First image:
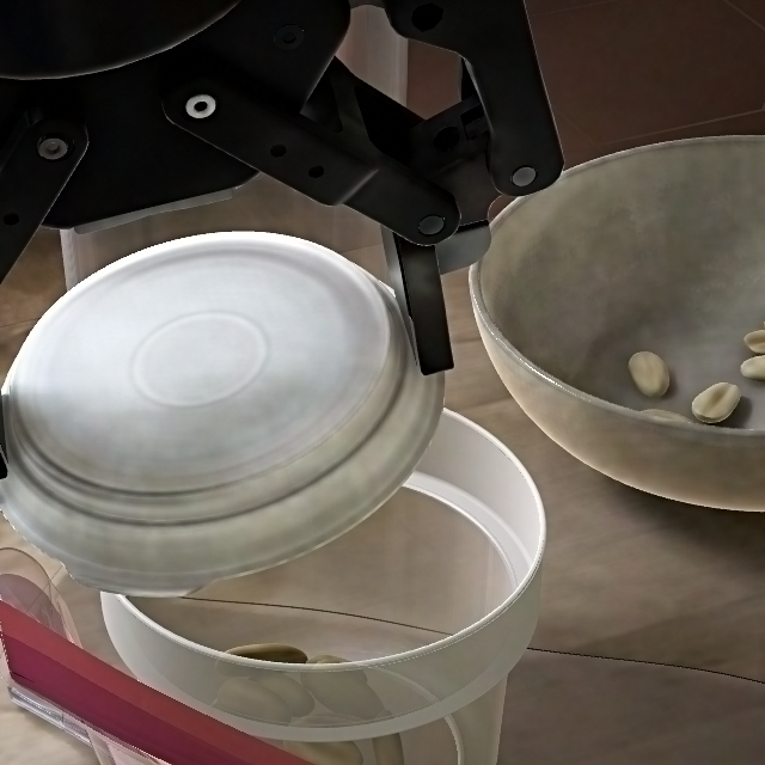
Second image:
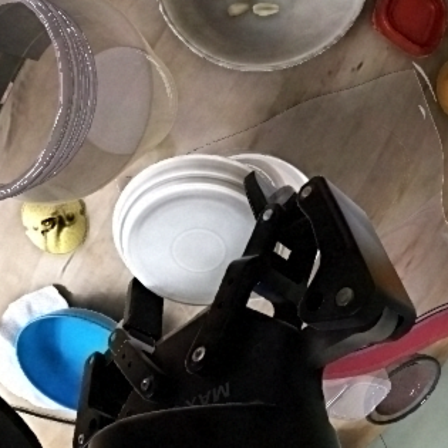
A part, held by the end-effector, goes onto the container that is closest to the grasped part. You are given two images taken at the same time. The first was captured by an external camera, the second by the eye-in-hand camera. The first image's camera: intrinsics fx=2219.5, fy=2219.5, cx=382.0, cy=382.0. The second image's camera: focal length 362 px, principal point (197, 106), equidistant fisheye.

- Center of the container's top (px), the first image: (317, 513)
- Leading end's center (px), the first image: (212, 414)
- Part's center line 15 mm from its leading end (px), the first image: (196, 361)
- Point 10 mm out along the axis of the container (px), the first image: (316, 473)
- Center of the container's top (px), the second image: (249, 232)
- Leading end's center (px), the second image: (200, 238)
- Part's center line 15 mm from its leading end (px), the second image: (199, 253)
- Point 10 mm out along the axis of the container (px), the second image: (251, 238)
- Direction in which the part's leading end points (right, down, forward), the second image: [0.04, -0.21, 0.98]
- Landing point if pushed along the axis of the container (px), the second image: (200, 231)
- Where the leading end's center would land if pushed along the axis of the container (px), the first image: (214, 461)
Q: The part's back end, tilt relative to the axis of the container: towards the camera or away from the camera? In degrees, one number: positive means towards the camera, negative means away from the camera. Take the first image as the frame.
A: 8.7
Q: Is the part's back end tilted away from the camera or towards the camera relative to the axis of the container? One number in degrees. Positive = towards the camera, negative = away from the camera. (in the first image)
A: 8.7
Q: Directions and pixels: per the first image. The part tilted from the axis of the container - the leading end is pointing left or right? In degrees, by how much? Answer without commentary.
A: Right, 9.5°
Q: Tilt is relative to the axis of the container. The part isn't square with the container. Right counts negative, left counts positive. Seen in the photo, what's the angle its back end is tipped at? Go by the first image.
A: 9.5°
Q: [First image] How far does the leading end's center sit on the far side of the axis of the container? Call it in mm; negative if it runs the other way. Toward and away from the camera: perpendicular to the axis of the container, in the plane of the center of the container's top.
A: 19.3
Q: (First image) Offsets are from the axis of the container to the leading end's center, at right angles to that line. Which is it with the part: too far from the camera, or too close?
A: Too far from the camera, 19.3 mm.
